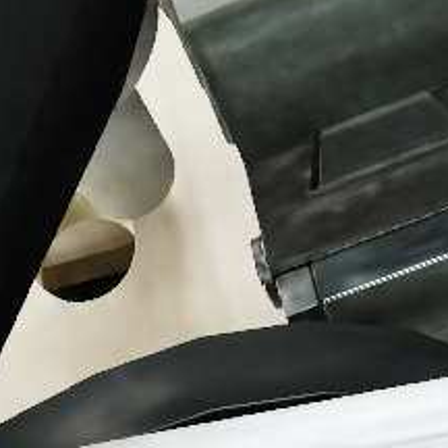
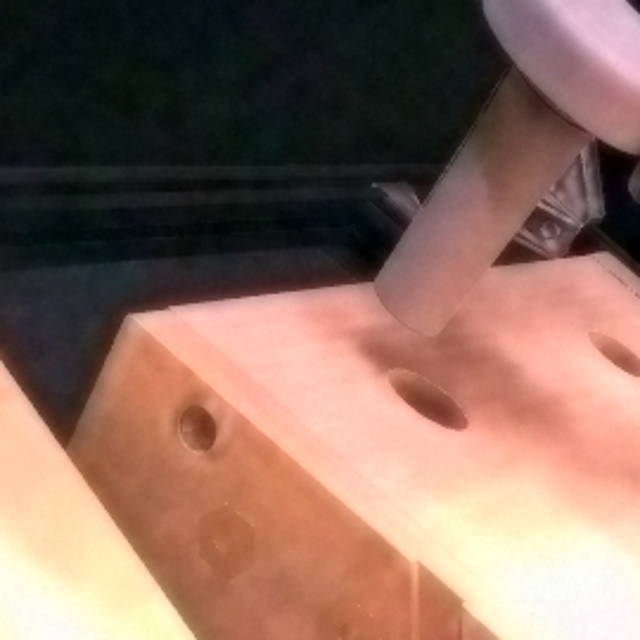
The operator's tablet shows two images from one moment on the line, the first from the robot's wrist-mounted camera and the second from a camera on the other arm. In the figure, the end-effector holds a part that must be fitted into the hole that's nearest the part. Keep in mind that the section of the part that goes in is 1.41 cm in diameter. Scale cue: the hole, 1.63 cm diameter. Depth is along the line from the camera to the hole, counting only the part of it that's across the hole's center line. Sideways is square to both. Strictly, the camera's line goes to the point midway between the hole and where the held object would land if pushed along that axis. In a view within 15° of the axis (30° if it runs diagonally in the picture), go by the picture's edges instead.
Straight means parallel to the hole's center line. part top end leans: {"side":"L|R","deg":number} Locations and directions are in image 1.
{"side":"L","deg":6}
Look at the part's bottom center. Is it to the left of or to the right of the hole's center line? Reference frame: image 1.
right
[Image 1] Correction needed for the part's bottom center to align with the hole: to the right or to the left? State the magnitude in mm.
left, 10.9 mm
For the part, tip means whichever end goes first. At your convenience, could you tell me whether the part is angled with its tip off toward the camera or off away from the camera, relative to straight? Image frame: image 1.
Toward
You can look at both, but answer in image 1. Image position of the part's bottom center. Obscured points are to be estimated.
(129, 173)
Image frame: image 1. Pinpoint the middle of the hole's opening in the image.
(80, 244)
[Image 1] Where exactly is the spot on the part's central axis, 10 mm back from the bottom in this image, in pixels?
(109, 145)
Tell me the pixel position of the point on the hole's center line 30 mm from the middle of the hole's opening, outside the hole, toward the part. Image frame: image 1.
(39, 166)
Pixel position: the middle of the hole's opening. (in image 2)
(428, 399)
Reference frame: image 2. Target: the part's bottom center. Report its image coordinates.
(406, 307)
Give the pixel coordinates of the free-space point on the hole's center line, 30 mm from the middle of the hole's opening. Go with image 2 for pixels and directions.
(518, 246)
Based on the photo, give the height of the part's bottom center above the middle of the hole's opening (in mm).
11.0 mm
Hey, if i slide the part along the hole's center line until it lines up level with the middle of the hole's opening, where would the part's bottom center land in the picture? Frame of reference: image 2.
(375, 363)
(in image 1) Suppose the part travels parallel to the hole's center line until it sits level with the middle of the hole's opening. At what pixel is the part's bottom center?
(141, 202)
